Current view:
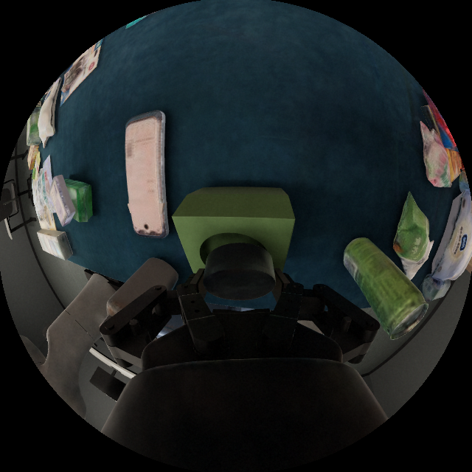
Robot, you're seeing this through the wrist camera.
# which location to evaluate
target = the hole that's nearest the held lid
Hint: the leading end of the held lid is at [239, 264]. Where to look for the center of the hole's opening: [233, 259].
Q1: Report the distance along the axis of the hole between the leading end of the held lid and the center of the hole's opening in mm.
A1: 6.0 mm
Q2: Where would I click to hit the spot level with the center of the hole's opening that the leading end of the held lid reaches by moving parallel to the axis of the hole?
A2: [240, 259]
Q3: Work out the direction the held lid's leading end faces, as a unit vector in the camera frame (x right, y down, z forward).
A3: [0.00, -0.72, 0.69]
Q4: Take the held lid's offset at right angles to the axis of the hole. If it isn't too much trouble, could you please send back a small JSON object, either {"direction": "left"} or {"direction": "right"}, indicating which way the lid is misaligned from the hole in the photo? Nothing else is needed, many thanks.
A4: {"direction": "right"}
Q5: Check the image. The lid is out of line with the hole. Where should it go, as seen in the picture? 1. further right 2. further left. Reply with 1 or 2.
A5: 2
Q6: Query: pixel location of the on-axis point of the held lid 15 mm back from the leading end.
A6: [239, 278]
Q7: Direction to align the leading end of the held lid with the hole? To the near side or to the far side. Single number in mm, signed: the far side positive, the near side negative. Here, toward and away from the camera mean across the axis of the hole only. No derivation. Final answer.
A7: 1.3
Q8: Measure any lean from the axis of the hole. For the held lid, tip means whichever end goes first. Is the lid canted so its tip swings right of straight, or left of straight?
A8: Left
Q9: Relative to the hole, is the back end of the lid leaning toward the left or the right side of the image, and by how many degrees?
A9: Toward the right side, 7 degrees
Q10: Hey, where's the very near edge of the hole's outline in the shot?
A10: [237, 232]
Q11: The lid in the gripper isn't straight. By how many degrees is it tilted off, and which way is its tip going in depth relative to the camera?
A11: 4°, tip toward the camera
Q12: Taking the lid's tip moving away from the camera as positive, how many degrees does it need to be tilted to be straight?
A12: 4°
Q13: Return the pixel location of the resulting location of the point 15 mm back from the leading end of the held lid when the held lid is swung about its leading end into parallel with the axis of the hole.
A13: [237, 277]
